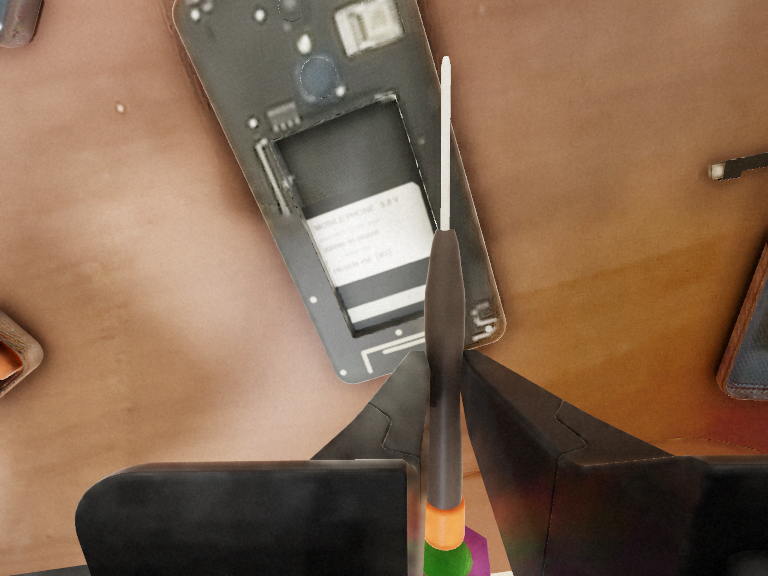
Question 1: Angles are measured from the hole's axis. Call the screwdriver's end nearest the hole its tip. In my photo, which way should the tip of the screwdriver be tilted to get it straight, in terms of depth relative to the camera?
Away from the camera

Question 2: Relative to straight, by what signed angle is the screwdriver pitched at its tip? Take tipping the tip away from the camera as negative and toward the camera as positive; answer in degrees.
+7°

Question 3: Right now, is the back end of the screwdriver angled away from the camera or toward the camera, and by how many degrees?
Away from the camera, 7 degrees

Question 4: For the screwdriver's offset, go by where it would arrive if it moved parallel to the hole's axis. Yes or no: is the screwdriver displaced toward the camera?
No

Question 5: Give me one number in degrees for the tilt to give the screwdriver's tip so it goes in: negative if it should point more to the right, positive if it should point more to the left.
+5°

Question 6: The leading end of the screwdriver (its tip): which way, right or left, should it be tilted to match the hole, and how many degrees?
Left, 5°
